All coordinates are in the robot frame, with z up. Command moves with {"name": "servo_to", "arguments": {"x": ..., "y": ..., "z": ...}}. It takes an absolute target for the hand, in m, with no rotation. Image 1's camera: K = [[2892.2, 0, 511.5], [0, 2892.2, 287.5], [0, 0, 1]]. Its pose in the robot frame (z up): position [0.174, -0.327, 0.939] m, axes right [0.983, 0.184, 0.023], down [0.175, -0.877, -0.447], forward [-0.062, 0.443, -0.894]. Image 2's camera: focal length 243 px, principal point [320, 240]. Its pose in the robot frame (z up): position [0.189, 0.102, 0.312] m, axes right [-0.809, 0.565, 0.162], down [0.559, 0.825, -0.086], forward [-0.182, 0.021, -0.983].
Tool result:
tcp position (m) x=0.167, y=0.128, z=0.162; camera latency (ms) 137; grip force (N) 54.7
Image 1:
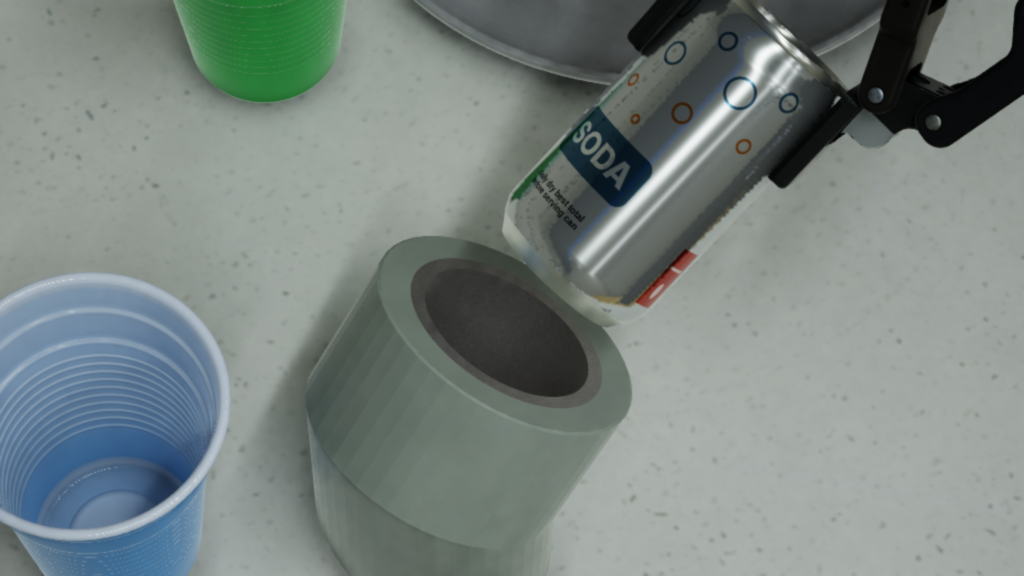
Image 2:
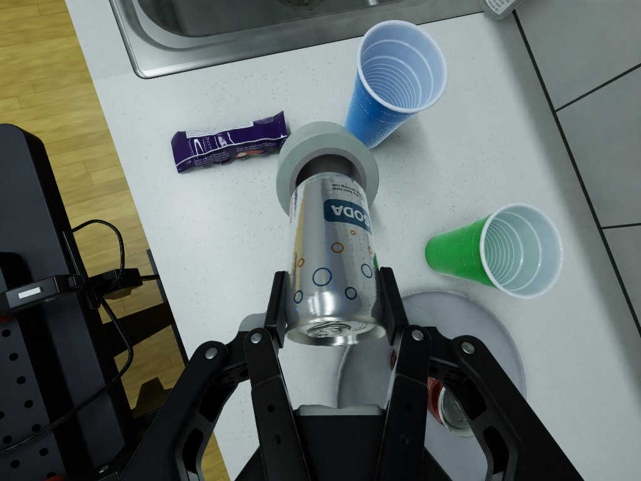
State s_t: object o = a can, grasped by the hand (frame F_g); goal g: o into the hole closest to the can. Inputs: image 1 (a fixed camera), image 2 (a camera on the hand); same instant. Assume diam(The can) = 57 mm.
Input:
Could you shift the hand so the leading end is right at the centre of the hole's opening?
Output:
{"name": "servo_to", "arguments": {"x": 0.154, "y": 0.120, "z": 0.135}}
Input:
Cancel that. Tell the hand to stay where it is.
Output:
{"name": "servo_to", "arguments": {"x": 0.167, "y": 0.128, "z": 0.162}}
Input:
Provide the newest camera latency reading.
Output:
137 ms
